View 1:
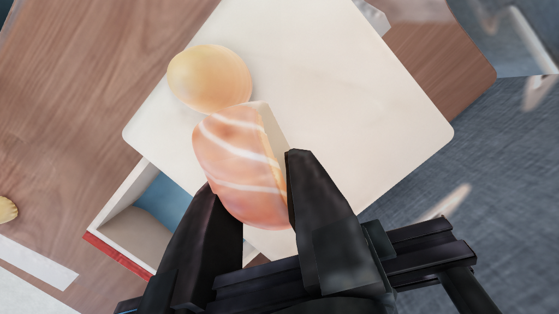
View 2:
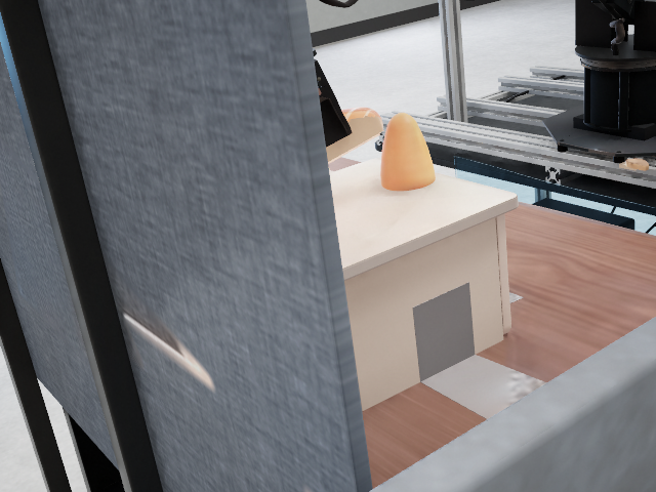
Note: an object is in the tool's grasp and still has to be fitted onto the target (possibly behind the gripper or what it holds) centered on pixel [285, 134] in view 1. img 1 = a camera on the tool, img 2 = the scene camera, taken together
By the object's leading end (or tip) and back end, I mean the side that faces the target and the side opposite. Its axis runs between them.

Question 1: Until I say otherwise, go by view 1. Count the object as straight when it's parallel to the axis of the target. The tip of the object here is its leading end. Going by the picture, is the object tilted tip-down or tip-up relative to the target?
tip-up
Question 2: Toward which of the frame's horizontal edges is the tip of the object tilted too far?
Toward the top edge
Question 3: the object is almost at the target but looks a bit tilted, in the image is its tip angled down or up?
its tip is angled up.
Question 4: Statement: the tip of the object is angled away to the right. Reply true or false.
true
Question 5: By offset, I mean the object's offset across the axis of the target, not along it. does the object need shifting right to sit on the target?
yes
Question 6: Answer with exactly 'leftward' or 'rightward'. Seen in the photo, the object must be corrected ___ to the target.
rightward
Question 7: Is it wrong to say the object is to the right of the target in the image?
Yes
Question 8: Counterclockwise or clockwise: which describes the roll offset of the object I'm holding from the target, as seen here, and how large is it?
Clockwise, 24°.
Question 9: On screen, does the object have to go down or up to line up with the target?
Up
